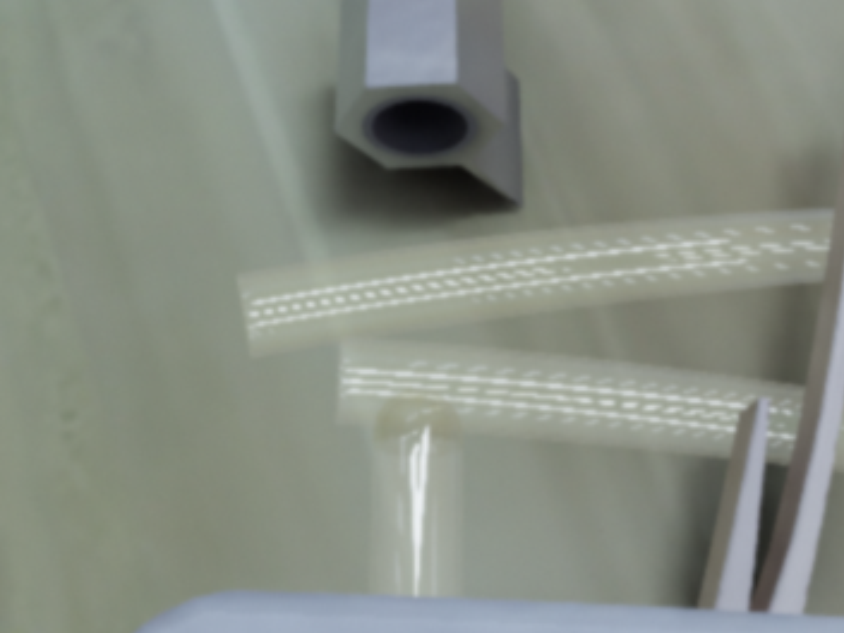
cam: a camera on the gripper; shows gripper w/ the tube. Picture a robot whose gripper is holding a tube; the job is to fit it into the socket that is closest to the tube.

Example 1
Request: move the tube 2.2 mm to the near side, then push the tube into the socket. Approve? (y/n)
No. Swing the tube's back end 4 deg to the near side, pivoting on its leading end. Then make that move, and guide it straight in.
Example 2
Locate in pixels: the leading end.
(418, 391)
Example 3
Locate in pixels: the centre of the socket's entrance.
(419, 127)
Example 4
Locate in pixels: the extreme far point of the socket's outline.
(419, 153)
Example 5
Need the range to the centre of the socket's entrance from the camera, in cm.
20.4 cm
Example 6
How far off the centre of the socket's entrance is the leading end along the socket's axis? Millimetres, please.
48.3 mm
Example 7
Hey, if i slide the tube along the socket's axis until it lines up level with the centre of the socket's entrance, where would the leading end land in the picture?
(421, 135)
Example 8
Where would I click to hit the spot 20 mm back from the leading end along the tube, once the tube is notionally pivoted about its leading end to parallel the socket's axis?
(416, 514)
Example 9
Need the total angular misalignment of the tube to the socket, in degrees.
4
